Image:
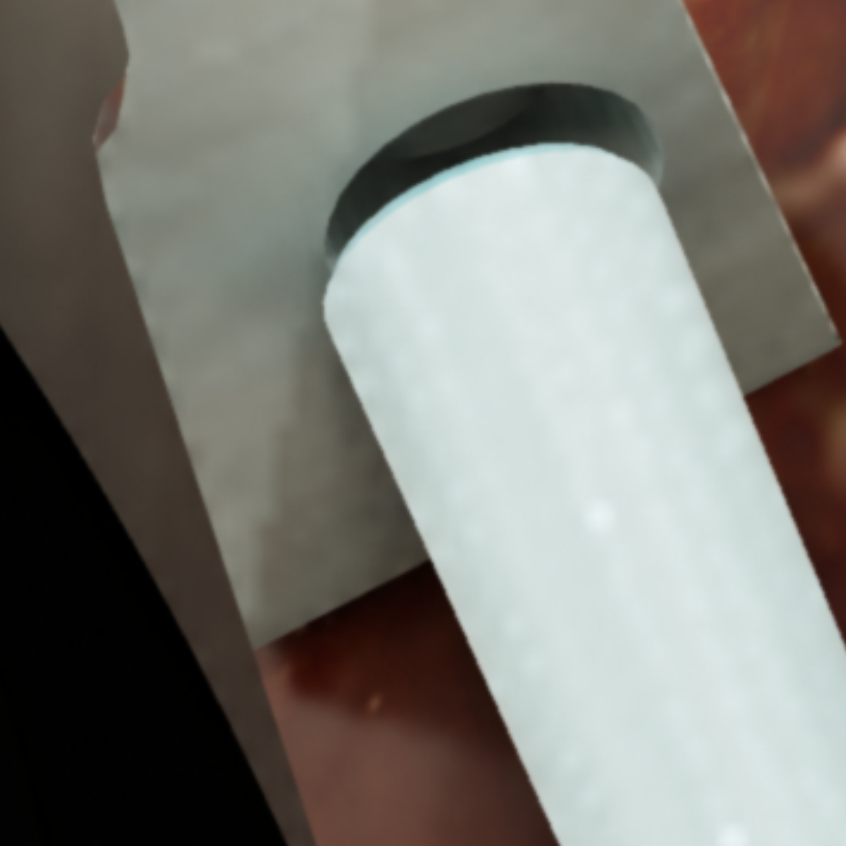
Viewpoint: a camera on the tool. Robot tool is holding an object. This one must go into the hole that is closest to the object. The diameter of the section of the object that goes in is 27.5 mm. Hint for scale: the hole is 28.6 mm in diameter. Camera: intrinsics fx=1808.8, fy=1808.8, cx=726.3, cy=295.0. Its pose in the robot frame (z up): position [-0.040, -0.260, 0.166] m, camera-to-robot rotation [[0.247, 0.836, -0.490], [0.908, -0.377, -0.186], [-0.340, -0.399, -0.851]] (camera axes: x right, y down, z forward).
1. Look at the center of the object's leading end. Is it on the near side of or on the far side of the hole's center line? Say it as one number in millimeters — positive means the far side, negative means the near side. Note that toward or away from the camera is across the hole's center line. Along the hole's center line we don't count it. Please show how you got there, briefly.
Leading end at [482, 231], hole at [499, 209]
Gap along the axis ≈ 3.2 mm
Pushed straight in, it lands at [470, 201]
Its miss has a component of 19.0 px to the near side
Scale that way ≈ 7.46 px/mm
Offset = 19.0 / 7.46 = 2.5 mm
So: -2.5
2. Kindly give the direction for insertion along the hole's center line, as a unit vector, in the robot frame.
[-0.99, -0.16, 0.00]
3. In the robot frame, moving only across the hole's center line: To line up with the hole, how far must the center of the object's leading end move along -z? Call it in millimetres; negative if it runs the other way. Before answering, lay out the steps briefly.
Move right ≈ 1.9 mm, along [-0.15, 0.96, -0.24]
Move to the far side ≈ 2.6 mm, along [0.04, -0.24, -0.97]
z: 1.9 × -0.24 + 2.6 × -0.97 = -3.0 mm
So: 3.0
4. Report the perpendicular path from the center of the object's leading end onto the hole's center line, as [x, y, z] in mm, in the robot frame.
[-0.2, 1.2, -2.9]
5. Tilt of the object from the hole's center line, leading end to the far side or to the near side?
Near side
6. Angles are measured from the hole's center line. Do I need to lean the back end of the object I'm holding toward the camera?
Yes.
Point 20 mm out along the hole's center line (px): [585, 406]
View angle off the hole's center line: 54 degrees
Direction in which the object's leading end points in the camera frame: [-0.40, -0.81, 0.42]
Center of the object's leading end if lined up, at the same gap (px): [512, 239]
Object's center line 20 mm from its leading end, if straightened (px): [569, 435]
